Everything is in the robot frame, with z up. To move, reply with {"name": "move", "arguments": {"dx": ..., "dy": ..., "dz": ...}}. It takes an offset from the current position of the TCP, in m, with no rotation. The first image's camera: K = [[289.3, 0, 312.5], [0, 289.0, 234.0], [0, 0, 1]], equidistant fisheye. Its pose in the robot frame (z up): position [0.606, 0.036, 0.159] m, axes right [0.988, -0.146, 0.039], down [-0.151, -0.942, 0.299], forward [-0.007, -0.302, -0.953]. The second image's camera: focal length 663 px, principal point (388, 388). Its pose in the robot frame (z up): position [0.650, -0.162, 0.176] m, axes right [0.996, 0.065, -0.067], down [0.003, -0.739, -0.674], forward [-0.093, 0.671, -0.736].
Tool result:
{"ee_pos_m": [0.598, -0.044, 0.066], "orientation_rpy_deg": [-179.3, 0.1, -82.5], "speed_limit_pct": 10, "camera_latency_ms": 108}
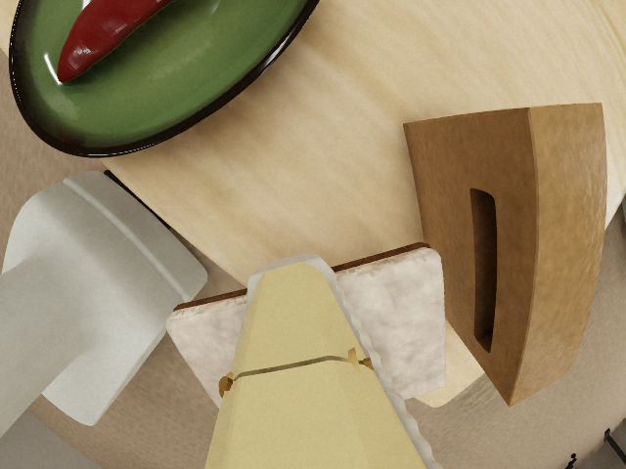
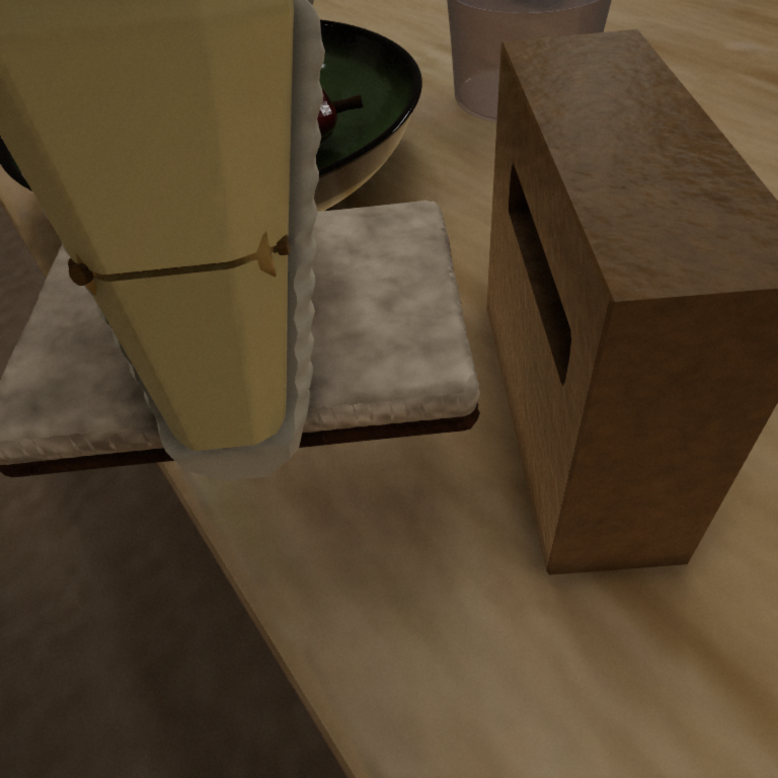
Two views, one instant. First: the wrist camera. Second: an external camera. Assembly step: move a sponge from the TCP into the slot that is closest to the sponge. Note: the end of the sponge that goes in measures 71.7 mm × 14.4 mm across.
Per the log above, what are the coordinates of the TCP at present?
[0.598, -0.044, 0.066]
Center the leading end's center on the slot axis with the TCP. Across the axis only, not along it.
{"name": "move", "arguments": {"dx": -0.001, "dy": 0.013, "dz": 0.000}}
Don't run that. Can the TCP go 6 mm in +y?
{"name": "move", "arguments": {"dx": 0.000, "dy": 0.006, "dz": 0.000}}
